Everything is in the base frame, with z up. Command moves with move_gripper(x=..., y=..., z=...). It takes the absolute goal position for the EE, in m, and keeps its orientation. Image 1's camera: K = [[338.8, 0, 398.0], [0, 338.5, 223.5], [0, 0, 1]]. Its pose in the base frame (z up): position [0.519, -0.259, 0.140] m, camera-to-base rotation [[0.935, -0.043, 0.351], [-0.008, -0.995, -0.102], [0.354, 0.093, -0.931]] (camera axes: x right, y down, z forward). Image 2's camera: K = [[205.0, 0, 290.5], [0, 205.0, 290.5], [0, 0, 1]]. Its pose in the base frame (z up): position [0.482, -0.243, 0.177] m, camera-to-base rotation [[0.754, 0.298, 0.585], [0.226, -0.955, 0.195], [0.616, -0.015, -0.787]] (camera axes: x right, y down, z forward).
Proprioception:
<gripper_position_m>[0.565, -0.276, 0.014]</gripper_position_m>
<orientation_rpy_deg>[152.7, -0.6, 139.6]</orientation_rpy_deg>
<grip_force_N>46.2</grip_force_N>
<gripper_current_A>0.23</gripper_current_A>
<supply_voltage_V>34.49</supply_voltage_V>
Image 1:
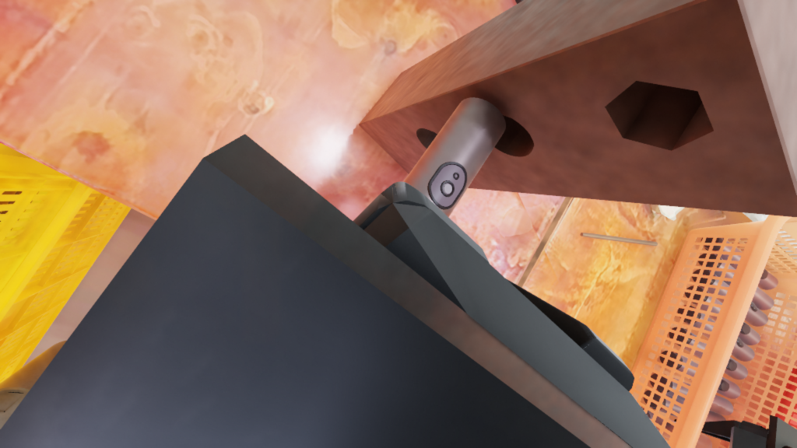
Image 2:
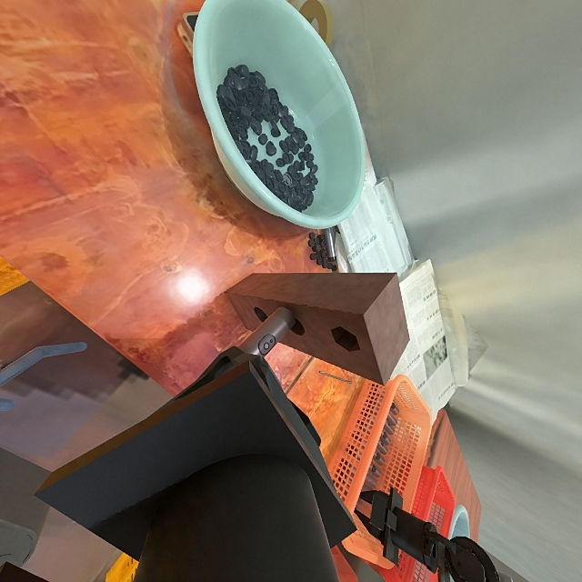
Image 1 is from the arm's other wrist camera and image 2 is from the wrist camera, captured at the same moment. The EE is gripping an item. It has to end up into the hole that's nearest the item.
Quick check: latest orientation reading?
[152.7, -0.6, 139.6]
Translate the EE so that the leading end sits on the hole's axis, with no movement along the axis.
move_gripper(x=0.577, y=-0.286, z=0.011)
